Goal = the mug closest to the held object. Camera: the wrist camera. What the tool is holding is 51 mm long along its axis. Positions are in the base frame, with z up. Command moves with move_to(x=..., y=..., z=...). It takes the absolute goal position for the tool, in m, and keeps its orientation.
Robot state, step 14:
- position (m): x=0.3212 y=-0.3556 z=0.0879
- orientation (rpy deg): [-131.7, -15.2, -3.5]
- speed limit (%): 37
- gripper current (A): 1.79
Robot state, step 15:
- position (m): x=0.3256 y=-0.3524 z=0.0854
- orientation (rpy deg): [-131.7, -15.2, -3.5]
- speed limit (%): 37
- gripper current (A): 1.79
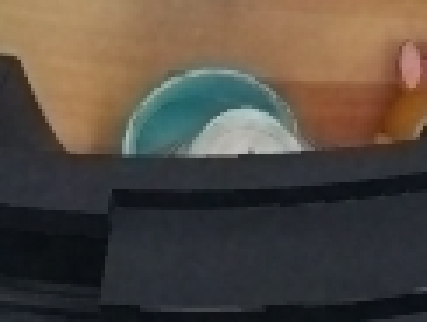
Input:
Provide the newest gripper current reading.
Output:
1.79 A
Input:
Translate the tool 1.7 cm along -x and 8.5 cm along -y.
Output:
move_to(x=0.3086, y=-0.4374, z=0.0854)
